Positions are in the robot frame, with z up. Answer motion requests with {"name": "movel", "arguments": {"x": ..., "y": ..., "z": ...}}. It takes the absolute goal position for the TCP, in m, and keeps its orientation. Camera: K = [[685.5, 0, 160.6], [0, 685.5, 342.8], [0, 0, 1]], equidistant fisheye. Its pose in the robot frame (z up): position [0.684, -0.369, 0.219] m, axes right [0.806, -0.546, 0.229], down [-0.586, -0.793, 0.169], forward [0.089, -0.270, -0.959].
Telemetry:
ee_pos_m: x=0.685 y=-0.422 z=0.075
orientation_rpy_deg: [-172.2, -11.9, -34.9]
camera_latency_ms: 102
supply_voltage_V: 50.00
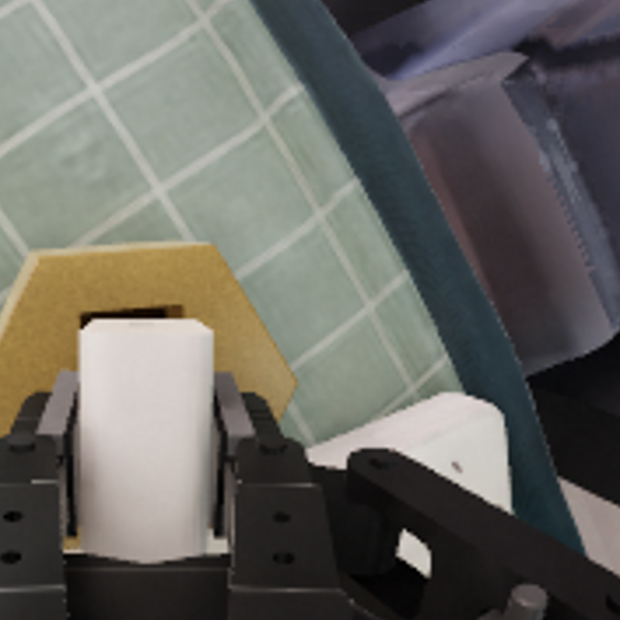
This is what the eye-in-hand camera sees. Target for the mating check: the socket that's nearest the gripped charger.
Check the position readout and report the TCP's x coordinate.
0.685 m
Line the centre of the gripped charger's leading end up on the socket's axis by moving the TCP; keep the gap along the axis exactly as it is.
{"name": "movel", "arguments": {"x": 0.685, "y": -0.422, "z": 0.075}}
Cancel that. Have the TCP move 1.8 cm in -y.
{"name": "movel", "arguments": {"x": 0.685, "y": -0.440, "z": 0.075}}
